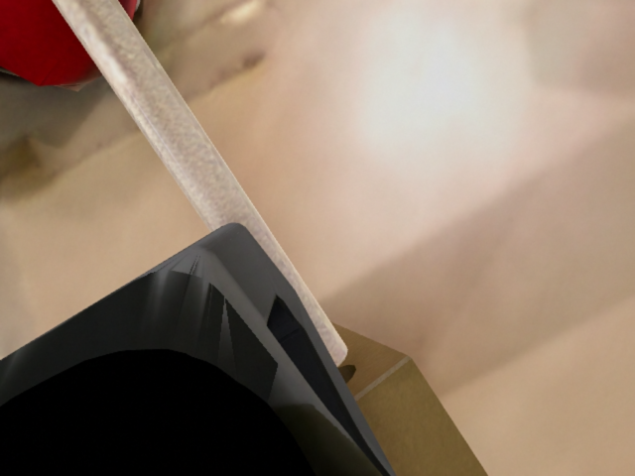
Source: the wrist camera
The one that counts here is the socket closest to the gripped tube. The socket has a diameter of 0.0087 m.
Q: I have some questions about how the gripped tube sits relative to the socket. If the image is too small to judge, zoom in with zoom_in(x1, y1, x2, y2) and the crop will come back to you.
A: zoom_in(250, 320, 380, 450)
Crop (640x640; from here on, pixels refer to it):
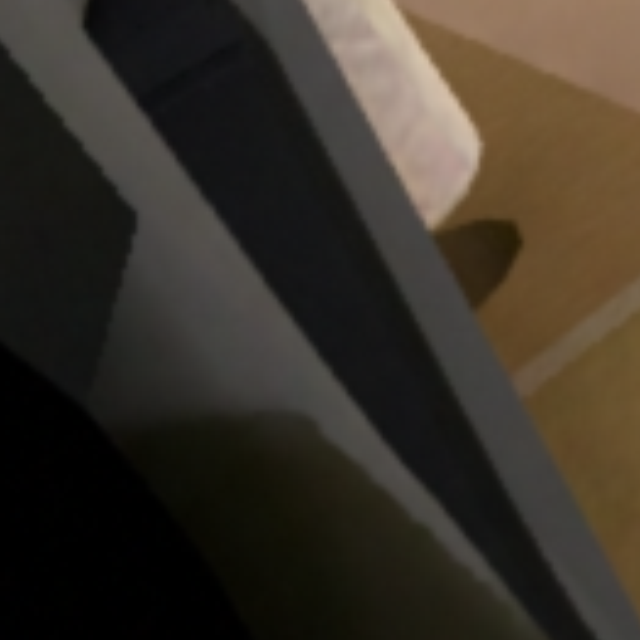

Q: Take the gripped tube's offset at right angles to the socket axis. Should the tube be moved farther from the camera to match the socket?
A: No

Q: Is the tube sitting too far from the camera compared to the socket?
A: Yes

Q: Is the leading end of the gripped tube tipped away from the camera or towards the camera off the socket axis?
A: away

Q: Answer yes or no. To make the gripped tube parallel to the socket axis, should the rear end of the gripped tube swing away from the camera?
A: yes

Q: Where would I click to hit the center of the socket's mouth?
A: (394, 313)

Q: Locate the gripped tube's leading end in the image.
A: (390, 212)

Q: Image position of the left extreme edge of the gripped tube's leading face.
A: (293, 279)

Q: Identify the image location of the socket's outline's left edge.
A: (267, 401)

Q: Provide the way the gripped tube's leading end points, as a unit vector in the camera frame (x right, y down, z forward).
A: [0.53, 0.82, 0.23]

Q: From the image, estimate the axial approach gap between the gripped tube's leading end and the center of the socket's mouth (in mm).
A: 2 mm

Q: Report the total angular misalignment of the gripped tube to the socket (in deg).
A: 5°
